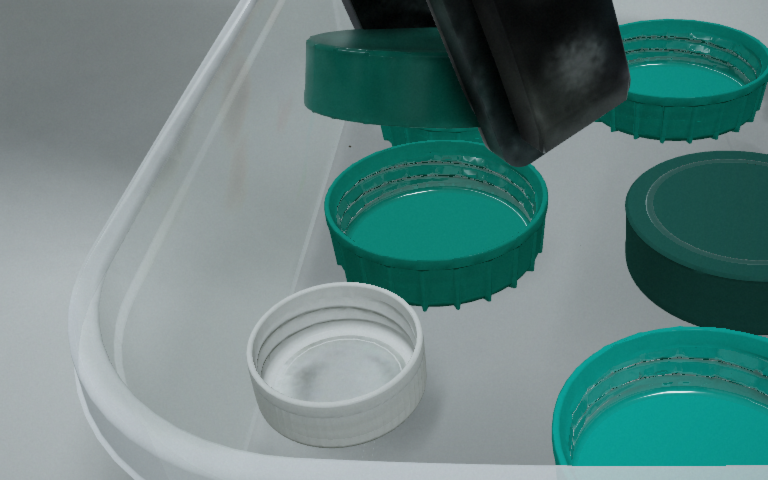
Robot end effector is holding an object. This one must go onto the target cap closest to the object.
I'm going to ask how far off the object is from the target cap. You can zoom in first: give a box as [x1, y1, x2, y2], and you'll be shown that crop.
[200, 0, 670, 470]
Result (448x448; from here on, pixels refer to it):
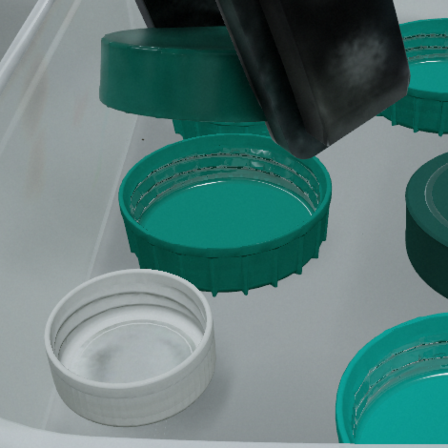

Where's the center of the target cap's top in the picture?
[223, 184]

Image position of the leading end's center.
[222, 99]

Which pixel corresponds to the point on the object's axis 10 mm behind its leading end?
[223, 39]

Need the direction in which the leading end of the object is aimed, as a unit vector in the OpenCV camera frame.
[-0.01, 0.95, 0.31]

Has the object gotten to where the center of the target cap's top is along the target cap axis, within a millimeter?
no

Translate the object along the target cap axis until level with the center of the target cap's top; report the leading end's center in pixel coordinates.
[229, 206]

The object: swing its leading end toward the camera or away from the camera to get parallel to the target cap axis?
away

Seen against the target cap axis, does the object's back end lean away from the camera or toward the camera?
away

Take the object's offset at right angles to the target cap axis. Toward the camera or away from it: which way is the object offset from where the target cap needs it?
Toward

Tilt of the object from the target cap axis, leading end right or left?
left

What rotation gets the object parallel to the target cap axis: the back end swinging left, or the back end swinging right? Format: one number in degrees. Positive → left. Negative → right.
+5.5
